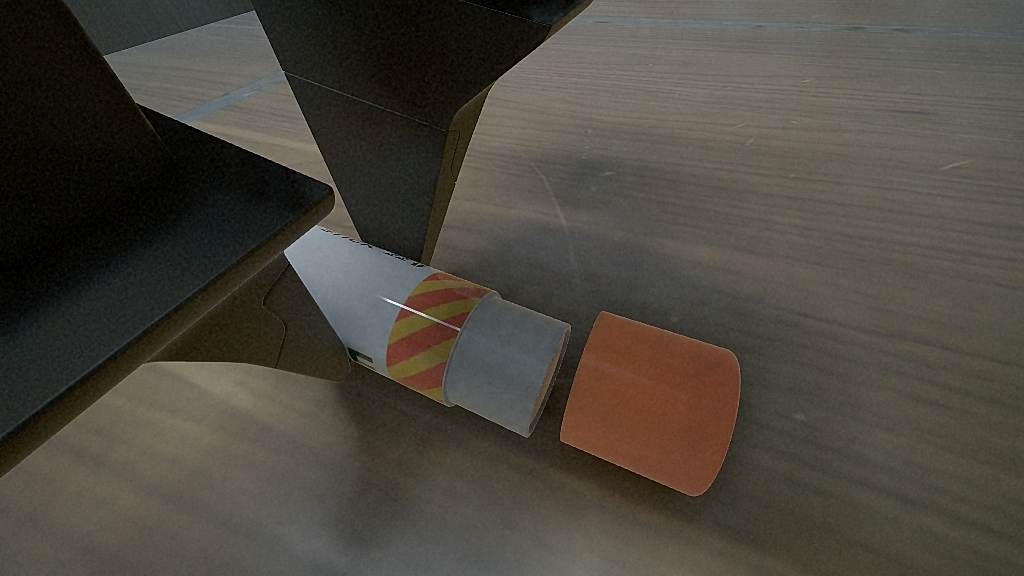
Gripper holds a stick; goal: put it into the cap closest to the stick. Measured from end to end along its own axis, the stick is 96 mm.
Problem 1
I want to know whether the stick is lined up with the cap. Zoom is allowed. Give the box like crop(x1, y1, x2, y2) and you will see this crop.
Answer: crop(250, 56, 770, 576)
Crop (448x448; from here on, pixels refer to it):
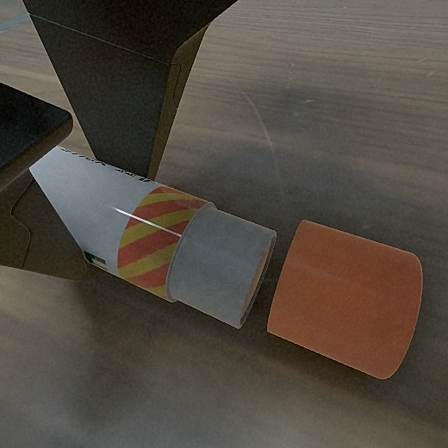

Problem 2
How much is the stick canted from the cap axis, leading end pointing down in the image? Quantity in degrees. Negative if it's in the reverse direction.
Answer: 2

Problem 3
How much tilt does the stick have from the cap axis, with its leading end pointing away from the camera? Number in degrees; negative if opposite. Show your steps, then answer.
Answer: Leading end at [258, 279]
50 mm back along its center line: [94, 209]
If it were straight, that would be at [99, 218]
The difference has a component of 8.5 px toward the camera
At about 2.32 px/mm, that's 8.5 / 2.32 = 3.7 mm
Its rear end leans asin(3.7 / 50) = 4° that way, so its leading end points away from the camera
Answer: 4

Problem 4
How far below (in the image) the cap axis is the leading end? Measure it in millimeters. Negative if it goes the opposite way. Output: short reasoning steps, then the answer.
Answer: Leading end at [258, 279], cap at [286, 274]
Gap along the axis ≈ 5.9 mm
Pushed straight in, it lands at [282, 288]
Its miss has a component of 14.5 px down in the image
Scale that way ≈ 4.29 px/mm
Offset = 14.5 / 4.29 = 3.4 mm
Answer: 3.4
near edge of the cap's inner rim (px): [281, 271]
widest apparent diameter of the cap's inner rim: 109 px
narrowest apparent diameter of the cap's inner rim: 10 px
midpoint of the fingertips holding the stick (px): [104, 223]
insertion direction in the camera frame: [0.90, 0.27, -0.33]
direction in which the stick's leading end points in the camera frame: [0.91, 0.33, -0.27]
